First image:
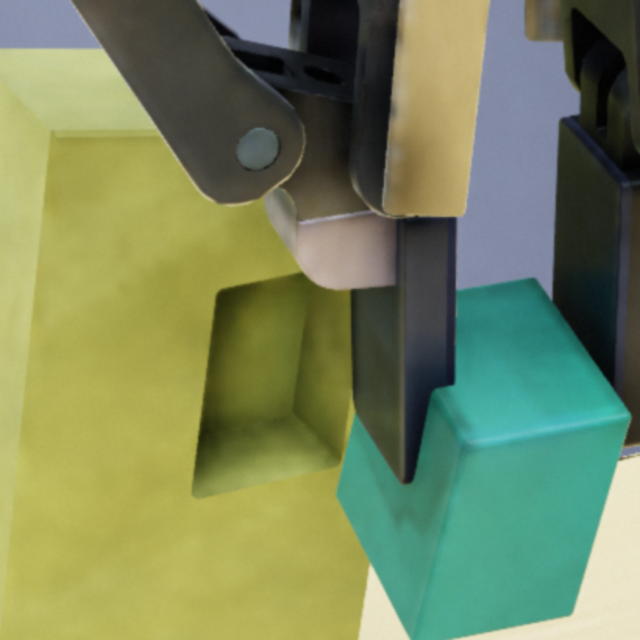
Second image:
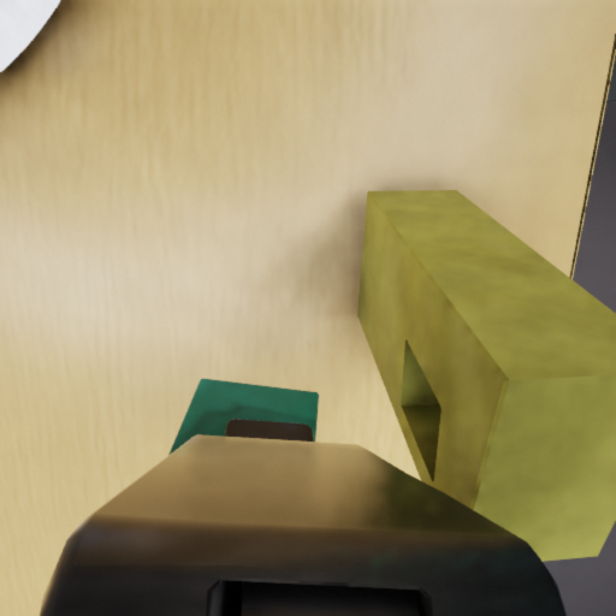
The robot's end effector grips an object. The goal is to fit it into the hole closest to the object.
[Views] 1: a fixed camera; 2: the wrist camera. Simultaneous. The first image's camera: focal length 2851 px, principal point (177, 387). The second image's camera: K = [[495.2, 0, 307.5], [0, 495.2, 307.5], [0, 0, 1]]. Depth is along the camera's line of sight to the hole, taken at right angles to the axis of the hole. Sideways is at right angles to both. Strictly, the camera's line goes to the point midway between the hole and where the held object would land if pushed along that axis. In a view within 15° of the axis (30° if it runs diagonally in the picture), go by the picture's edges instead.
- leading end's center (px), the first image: (433, 386)
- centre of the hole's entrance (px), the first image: (280, 380)
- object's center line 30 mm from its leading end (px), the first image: (515, 519)
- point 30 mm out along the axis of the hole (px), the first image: (366, 468)
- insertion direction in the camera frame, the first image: [-0.36, -0.40, 0.85]
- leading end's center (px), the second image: (312, 463)
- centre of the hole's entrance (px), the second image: (418, 406)
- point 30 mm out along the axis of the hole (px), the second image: (315, 411)
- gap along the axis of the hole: 32.3 mm
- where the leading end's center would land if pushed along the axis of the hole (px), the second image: (429, 455)
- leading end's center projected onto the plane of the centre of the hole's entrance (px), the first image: (334, 296)

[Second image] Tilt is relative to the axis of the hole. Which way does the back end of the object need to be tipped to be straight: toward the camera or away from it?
The back end needs to be tipped toward the camera.

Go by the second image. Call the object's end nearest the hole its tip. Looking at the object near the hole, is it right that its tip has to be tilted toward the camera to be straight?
No

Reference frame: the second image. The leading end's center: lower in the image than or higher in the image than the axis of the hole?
lower

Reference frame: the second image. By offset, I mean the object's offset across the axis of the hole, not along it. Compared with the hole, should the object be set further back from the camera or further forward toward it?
Further back

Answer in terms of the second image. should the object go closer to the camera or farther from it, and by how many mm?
farther from the camera, 4.4 mm

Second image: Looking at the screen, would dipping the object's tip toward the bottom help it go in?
No

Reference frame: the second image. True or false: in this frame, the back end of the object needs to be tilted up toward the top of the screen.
False

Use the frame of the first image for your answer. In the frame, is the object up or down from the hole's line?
It's up from the line in the frame.

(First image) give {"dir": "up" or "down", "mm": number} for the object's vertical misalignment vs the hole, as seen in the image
{"dir": "up", "mm": 14.0}
